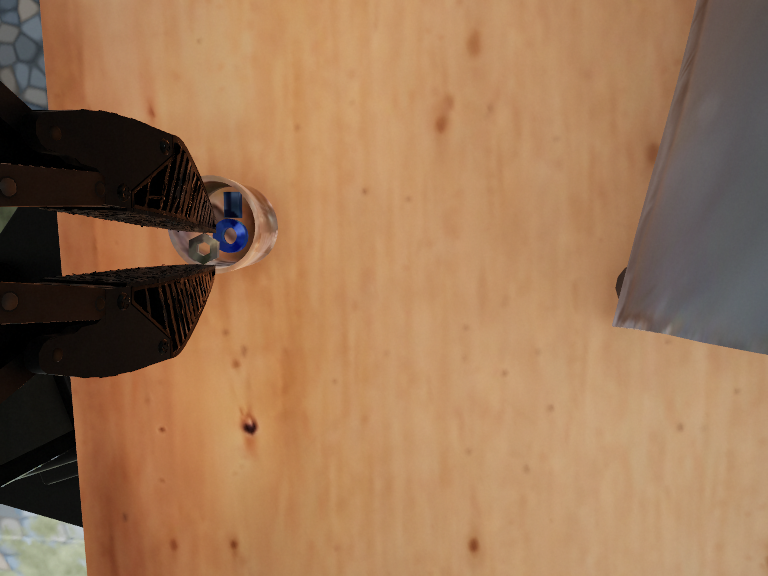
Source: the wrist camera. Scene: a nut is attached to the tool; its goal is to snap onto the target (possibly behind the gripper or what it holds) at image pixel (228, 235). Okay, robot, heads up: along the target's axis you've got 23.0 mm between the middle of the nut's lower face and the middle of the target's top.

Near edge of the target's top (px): (244, 236)
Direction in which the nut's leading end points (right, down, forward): [-0.19, -0.08, 0.98]
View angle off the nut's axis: 10 deg
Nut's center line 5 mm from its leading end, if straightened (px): (199, 248)
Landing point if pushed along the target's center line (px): (229, 248)
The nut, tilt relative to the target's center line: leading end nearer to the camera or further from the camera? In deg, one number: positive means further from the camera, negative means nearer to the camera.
18
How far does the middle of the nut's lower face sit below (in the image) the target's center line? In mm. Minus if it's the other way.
6.1
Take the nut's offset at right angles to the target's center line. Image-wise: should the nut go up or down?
Up
